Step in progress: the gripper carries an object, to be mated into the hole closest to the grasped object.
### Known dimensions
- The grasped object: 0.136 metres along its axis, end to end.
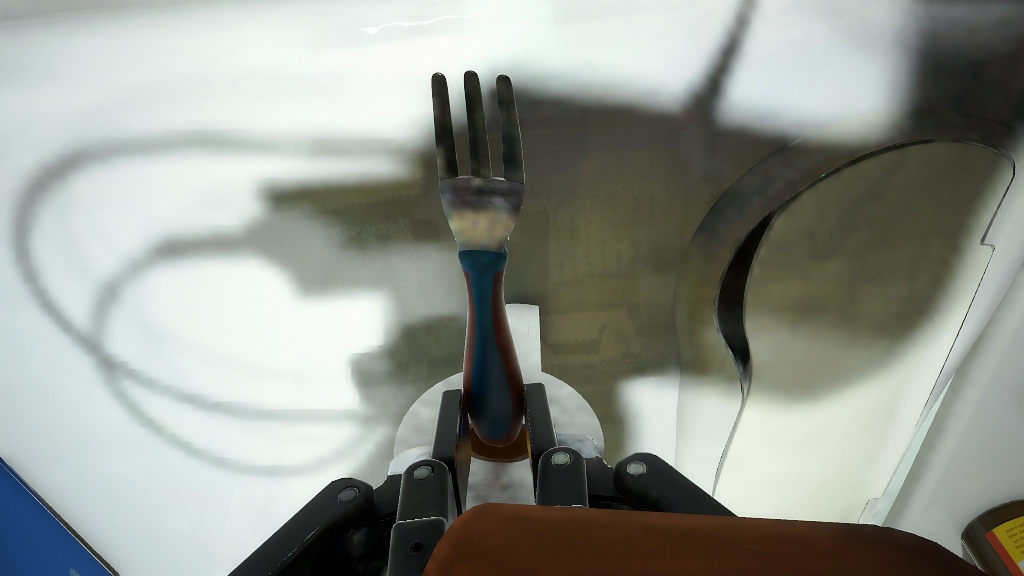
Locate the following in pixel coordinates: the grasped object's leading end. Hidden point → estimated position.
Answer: (497, 442)
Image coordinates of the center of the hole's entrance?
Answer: (499, 440)
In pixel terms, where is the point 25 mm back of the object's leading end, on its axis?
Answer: (494, 399)
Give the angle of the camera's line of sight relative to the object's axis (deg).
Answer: 33
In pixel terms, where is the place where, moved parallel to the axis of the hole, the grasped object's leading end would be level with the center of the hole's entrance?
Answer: (498, 448)
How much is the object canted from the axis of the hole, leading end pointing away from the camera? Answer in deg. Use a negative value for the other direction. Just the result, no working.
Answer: 4
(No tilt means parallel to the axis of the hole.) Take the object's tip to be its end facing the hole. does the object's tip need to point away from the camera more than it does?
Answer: no
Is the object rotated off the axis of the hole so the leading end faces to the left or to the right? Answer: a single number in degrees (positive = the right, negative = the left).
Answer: 0
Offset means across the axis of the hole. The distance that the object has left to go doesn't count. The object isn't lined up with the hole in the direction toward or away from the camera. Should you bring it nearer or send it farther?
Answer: Farther
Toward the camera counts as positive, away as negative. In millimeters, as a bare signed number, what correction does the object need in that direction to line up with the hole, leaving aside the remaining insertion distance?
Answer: -3
